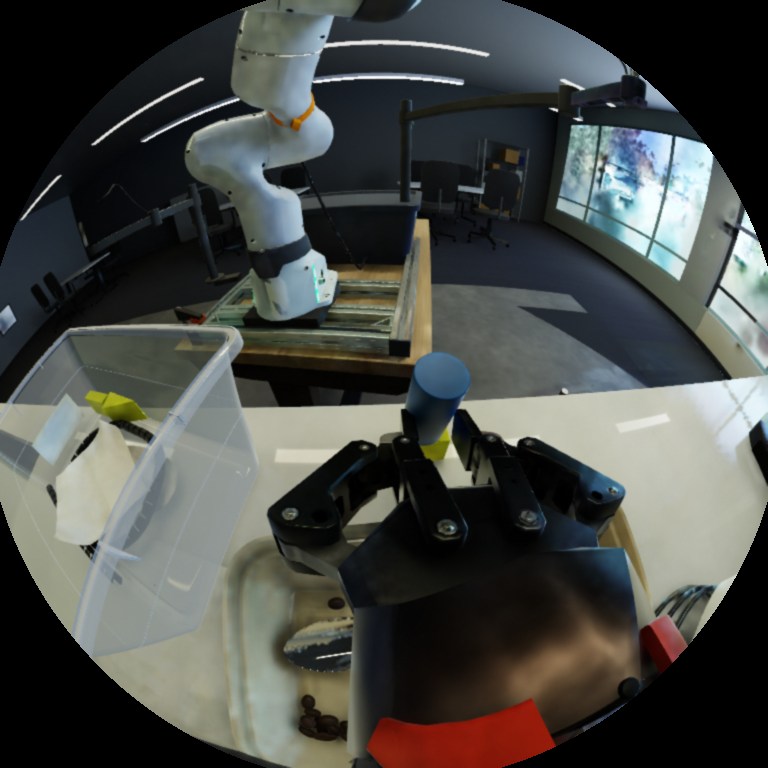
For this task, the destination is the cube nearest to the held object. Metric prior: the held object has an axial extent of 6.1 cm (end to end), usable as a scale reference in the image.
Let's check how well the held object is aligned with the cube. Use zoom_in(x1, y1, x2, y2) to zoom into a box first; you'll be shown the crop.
zoom_in(350, 330, 520, 500)
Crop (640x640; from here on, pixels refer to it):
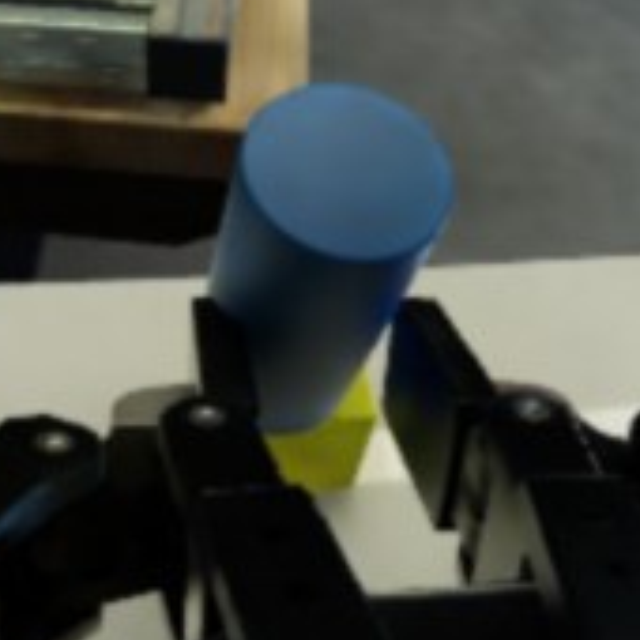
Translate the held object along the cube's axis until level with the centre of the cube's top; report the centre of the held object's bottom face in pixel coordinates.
(269, 378)
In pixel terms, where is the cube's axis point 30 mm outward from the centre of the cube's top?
(311, 260)
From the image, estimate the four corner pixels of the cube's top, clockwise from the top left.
(207, 313), (346, 299), (380, 417), (231, 434)
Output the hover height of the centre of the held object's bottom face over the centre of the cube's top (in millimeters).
6 mm
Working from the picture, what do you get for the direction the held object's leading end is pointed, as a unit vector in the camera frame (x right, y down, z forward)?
[-0.06, 0.55, 0.83]
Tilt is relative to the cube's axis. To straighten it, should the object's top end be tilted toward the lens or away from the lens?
Away from the lens, 9 degrees.
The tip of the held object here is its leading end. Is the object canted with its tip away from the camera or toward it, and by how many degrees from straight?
Tip away from the camera, 9°
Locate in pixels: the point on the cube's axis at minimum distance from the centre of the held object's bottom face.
(295, 345)
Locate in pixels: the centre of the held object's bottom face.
(273, 360)
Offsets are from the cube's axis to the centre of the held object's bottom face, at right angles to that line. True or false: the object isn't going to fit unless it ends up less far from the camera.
False
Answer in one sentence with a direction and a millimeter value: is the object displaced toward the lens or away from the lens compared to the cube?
It is displaced 4 mm toward the lens.
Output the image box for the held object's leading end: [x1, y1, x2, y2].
[191, 289, 351, 437]
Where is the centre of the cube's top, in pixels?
(292, 364)
